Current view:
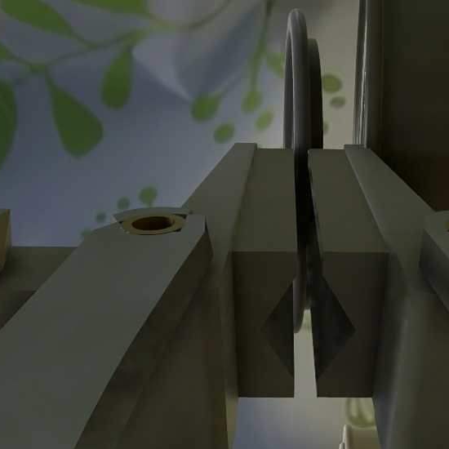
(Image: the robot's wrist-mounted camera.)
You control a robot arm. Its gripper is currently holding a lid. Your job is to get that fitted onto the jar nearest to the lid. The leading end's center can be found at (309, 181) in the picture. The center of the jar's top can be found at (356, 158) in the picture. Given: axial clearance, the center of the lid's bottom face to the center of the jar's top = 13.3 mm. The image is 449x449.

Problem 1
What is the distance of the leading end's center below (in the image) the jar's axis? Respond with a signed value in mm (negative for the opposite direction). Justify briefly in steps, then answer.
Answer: Leading end at (309, 181), jar at (356, 158)
Gap along the axis ≈ 13.3 mm
Pushed straight on, it lands at (356, 182)
Its miss has a component of 23.5 px down in the image
Scale that way ≈ 3.56 px/mm
Offset = 23.5 / 3.56 = 6.6 mm
So: 6.6
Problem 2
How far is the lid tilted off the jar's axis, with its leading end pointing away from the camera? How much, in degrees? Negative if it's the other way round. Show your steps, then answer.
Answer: If it were straight, the lid would be seen about 93° from end-on
It's seen about 85° from end-on
Its back end leans 93 - 85 = 8° closer to the camera, so its leading end points farther from the camera
So: 8
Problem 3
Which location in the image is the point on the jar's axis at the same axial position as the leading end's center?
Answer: (311, 158)
